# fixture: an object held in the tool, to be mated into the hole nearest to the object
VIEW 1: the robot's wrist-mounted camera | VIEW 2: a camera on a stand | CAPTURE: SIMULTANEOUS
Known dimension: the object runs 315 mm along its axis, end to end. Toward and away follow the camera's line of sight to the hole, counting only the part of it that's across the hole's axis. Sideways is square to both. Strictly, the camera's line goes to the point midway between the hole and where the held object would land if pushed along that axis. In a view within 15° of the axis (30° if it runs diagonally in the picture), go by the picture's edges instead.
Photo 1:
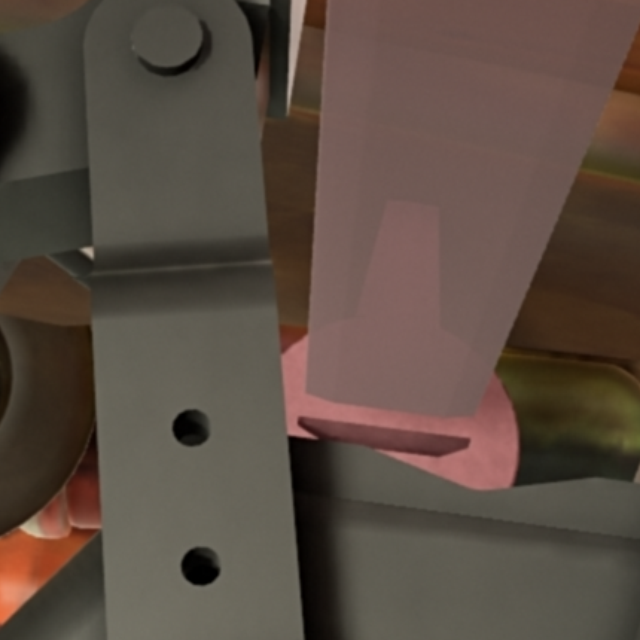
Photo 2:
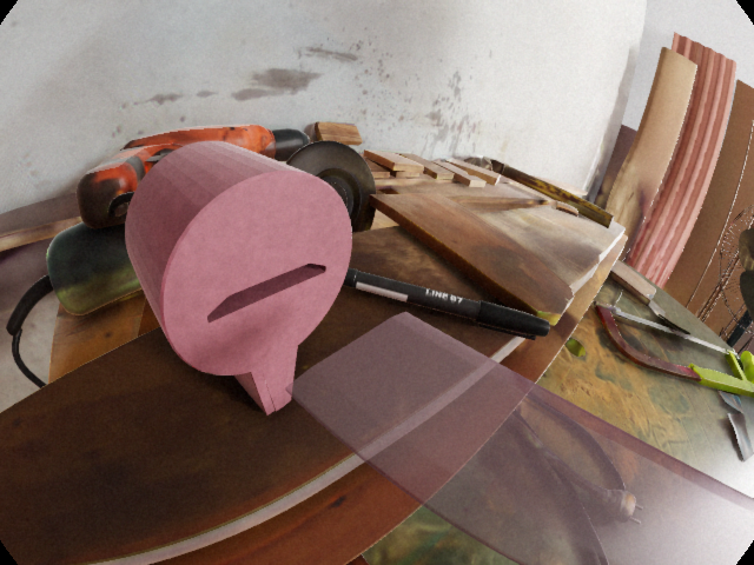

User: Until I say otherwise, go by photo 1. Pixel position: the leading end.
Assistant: (389, 405)
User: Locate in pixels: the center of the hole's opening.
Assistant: (383, 438)
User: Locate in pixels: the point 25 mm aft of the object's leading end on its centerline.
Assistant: (397, 370)
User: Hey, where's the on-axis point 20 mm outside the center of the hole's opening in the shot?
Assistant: (388, 406)
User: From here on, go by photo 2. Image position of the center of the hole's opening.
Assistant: (272, 286)
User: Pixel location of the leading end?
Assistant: (354, 343)
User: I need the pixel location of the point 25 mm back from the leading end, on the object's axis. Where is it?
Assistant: (459, 412)
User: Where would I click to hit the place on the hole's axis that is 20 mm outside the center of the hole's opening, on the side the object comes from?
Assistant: (322, 329)
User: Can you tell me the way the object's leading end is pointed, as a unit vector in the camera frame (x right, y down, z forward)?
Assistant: [-0.75, -0.40, 0.53]
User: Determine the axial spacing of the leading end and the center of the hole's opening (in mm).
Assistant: 29.7
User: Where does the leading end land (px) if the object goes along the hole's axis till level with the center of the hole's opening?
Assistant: (271, 275)
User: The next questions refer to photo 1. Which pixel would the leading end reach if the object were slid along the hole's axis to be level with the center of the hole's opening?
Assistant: (381, 453)
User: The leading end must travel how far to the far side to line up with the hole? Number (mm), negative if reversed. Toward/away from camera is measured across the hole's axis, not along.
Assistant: 3.4
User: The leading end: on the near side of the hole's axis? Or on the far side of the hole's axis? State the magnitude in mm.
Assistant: 3.4 mm to the near side
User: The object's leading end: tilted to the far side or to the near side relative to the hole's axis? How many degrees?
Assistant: 5° to the far side
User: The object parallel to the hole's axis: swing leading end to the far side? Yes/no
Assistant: no
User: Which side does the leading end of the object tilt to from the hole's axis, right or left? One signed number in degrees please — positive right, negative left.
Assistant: -1
